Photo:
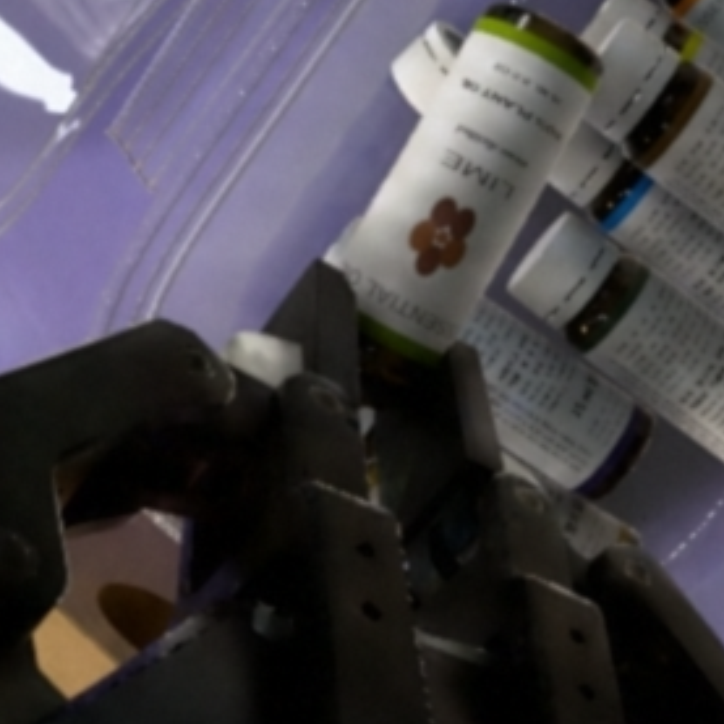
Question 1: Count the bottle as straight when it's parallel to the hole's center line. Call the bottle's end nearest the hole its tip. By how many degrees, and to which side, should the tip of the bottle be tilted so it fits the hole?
1.5° to the left
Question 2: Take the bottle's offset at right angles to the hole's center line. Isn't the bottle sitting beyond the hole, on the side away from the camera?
Yes
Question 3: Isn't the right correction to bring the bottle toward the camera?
Yes
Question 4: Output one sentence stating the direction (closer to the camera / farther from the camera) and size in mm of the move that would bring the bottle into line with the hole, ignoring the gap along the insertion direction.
Move it 3 mm closer to the camera.
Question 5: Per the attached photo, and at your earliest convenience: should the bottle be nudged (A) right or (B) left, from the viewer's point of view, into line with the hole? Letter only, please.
B
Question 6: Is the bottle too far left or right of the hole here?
right
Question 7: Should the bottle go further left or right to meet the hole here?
left
